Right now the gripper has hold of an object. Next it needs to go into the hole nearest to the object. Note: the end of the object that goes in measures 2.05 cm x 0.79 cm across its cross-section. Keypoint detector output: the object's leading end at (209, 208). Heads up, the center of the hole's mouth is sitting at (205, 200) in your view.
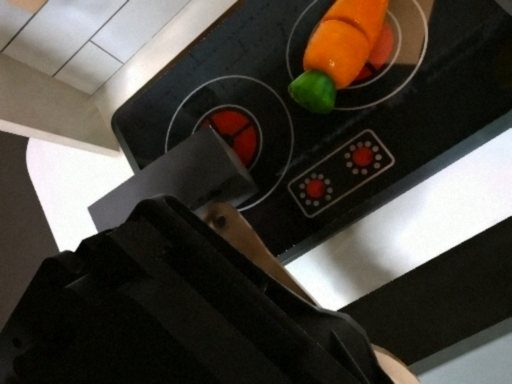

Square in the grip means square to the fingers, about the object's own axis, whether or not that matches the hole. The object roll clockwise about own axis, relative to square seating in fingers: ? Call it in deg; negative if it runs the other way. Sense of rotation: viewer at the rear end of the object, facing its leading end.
16

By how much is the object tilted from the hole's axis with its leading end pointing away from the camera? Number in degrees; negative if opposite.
1

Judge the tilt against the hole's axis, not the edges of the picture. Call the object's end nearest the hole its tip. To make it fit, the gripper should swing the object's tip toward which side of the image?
Right

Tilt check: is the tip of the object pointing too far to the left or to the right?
left

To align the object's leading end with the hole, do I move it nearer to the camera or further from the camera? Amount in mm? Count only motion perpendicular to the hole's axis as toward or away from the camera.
Further, 0.5 mm

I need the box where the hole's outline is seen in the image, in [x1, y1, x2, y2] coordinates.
[185, 188, 223, 212]

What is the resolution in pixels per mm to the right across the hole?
1.8

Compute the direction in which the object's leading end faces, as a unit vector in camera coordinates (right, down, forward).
[-0.68, -0.70, 0.22]

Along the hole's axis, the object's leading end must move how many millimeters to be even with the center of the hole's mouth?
5.1 mm

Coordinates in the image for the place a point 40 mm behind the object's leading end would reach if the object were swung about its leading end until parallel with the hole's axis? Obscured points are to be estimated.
(246, 272)

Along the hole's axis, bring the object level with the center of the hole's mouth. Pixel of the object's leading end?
(204, 200)

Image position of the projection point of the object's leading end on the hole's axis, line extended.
(209, 208)

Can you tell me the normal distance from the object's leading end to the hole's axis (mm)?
0.5 mm
